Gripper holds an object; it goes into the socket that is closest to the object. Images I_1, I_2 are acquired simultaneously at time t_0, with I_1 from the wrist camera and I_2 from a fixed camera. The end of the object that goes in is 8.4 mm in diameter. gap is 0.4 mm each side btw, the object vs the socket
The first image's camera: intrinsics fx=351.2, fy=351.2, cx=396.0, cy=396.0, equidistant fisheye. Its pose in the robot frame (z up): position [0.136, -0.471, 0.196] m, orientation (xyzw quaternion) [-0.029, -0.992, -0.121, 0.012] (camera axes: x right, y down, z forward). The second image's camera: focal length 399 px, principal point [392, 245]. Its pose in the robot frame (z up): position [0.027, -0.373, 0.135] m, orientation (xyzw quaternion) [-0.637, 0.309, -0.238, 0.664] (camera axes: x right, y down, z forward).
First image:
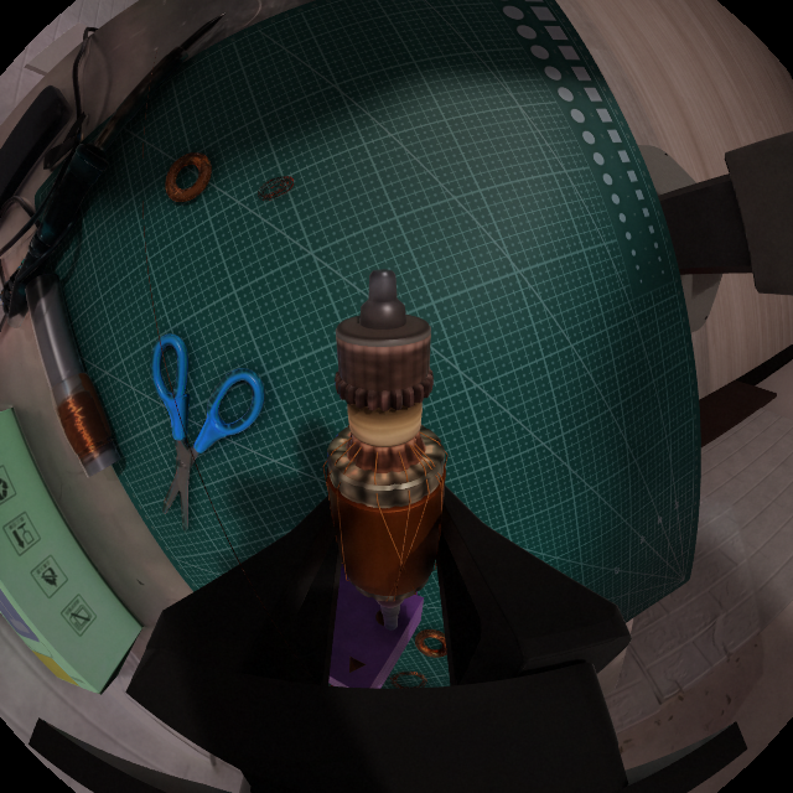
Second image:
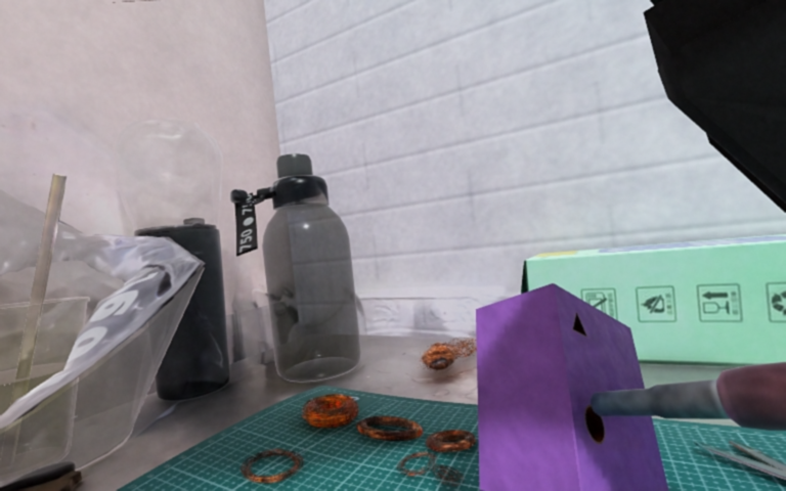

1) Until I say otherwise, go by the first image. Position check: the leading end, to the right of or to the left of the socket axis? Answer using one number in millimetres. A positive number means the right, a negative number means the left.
2.0
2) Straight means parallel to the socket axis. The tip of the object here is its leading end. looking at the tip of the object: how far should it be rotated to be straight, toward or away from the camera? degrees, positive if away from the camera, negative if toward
+3°
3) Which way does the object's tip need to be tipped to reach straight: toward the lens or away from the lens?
Away from the lens, by 3°.
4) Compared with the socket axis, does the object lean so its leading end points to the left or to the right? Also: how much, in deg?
0°
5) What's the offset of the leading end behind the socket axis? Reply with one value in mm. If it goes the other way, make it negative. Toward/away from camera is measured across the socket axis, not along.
-6.1
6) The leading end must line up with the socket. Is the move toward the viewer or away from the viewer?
Away
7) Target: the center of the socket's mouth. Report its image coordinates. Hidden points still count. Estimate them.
[386, 616]
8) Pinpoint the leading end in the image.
[391, 625]
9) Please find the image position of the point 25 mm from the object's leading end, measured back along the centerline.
[390, 602]
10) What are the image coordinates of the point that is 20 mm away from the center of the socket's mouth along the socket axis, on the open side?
[385, 600]
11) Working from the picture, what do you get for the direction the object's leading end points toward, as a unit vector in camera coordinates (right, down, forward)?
[0.00, 0.88, 0.48]
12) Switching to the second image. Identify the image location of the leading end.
[595, 404]
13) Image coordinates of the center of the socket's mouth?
[595, 424]
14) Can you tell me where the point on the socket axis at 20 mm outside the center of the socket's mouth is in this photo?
[671, 419]
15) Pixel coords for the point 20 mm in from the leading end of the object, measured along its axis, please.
[675, 400]
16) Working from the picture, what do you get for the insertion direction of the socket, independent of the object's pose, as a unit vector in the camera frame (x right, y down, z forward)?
[-0.62, 0.37, 0.70]
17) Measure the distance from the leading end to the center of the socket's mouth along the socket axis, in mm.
3.5
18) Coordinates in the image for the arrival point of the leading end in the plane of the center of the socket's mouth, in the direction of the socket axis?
[583, 405]
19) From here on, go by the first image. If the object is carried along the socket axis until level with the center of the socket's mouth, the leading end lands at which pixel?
[391, 627]
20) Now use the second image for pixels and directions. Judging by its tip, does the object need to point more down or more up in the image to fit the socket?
down
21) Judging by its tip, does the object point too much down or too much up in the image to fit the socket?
up
